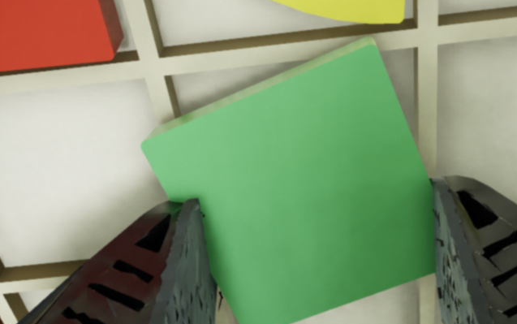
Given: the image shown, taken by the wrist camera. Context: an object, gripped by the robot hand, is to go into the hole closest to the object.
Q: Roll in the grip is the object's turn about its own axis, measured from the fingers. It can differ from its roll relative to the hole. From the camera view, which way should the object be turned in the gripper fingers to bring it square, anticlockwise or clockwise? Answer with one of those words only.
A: clockwise

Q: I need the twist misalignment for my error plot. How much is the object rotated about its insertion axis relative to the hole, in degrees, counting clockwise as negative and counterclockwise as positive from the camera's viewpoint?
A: 17°

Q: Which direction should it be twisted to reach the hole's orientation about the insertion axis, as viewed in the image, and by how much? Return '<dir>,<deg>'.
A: clockwise,17

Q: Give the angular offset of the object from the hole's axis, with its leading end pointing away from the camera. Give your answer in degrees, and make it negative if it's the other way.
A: +13

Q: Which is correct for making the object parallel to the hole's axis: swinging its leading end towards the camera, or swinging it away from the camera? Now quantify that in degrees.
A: towards, 13°

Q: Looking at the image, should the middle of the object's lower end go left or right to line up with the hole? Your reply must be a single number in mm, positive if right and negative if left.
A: 0

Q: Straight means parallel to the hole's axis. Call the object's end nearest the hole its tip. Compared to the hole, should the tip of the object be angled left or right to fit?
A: Left.

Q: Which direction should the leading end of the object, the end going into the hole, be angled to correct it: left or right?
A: left

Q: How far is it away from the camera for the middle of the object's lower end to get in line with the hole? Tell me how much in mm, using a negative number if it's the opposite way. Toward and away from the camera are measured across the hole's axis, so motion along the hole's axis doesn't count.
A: +1

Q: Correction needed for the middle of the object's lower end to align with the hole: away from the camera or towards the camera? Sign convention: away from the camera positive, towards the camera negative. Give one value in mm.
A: +1
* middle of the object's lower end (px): (306, 187)
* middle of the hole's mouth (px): (303, 166)
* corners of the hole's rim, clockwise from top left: (162, 74), (419, 45), (420, 241), (212, 261)
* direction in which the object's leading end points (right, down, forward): [0.02, -0.37, 0.93]
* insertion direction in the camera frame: [-0.03, -0.57, 0.82]
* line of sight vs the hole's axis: 34°
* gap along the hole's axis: 5 mm
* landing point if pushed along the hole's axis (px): (305, 162)
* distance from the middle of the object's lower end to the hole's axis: 1 mm
